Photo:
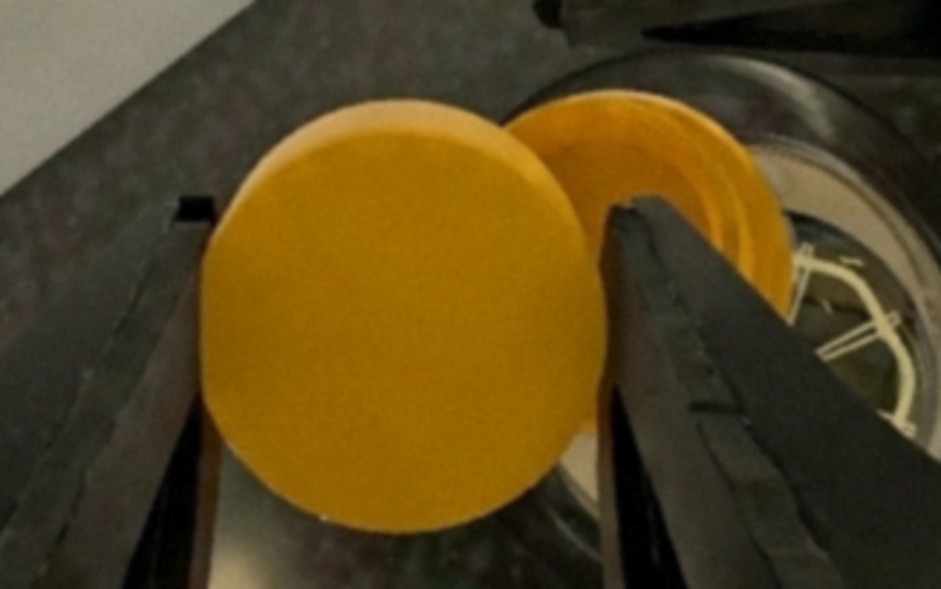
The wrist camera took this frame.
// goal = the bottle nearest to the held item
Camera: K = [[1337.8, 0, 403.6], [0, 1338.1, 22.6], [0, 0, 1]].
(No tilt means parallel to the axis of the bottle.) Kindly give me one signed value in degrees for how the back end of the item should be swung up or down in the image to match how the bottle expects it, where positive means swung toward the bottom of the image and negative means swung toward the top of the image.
-22°

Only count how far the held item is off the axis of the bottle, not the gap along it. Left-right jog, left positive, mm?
-13 mm

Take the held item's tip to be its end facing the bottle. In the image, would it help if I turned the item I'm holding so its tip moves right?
Yes

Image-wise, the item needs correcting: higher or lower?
Higher

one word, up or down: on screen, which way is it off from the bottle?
down

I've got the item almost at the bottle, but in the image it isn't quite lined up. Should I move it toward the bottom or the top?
top
